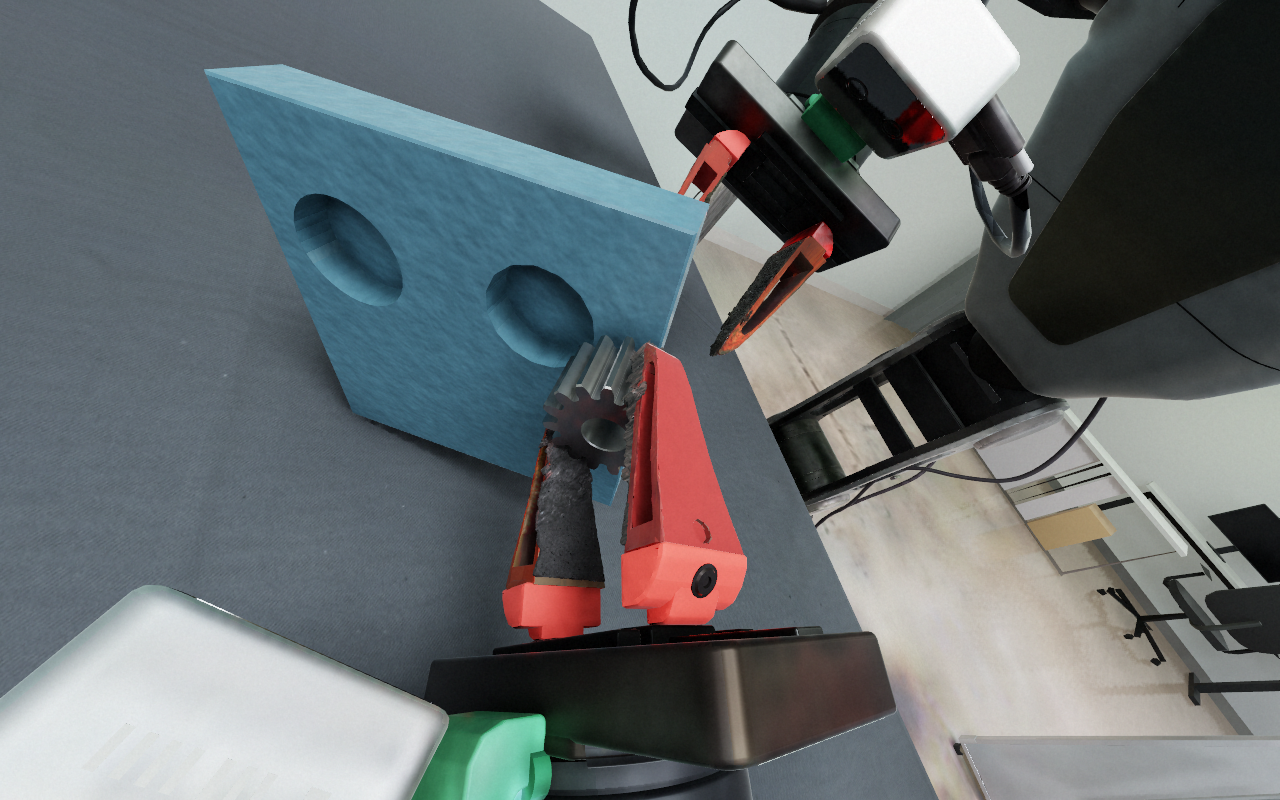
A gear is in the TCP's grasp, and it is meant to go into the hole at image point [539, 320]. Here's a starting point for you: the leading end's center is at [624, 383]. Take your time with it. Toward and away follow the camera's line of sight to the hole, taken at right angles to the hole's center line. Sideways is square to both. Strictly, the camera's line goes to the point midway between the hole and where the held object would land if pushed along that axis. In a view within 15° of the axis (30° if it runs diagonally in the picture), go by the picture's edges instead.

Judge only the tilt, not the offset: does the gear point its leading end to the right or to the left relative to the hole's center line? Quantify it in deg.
3° left
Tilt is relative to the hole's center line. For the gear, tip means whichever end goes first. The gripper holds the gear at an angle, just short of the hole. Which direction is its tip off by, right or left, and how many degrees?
Left, 3 degrees
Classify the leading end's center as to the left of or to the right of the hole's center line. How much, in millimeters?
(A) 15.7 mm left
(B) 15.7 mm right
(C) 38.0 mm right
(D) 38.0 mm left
C
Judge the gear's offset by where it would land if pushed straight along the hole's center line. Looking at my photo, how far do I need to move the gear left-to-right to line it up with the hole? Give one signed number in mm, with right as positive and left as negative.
-38.0 mm
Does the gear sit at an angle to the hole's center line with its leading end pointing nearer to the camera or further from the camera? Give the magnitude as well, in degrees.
1° nearer
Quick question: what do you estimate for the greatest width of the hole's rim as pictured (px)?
122
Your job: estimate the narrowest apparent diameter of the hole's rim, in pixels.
86
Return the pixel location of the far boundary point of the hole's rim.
[521, 356]
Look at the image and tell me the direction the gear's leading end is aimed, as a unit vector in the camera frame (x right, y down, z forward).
[0.22, -0.68, 0.70]
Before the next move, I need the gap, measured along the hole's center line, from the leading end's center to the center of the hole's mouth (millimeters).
10.3
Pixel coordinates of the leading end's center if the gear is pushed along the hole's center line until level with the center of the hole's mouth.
[632, 366]
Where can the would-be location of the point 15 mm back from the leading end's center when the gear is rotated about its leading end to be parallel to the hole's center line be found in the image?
[611, 411]
